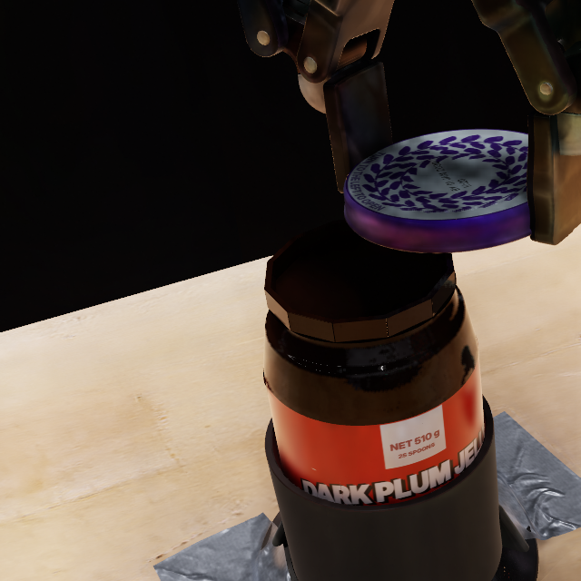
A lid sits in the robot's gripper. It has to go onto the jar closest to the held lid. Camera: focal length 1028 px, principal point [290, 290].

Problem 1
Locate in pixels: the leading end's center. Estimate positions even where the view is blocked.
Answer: [456, 199]
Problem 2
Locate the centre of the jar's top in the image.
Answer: [357, 265]
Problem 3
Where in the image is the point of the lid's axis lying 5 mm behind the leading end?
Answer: [455, 184]
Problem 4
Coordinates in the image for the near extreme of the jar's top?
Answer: [359, 322]
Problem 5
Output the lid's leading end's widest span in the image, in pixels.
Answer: 230
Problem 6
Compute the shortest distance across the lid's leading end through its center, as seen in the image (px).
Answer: 98
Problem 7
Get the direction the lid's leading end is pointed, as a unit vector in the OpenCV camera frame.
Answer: [0.16, 0.86, 0.48]
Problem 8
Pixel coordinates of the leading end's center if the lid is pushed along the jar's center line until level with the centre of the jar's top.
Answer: [460, 259]
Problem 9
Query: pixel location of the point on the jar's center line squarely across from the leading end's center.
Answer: [350, 206]
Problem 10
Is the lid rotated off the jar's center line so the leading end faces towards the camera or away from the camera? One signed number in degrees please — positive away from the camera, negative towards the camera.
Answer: -5
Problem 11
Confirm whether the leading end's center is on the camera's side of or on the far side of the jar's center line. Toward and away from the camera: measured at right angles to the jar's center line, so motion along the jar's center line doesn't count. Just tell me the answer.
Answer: Camera's side
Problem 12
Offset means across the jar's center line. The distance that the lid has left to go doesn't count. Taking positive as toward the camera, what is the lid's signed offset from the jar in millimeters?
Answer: +2.4 mm
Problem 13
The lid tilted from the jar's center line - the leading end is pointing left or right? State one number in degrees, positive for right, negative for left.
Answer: 1
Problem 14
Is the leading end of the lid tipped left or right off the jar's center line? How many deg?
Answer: 1° right
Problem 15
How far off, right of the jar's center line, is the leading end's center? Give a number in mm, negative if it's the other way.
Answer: 31.5
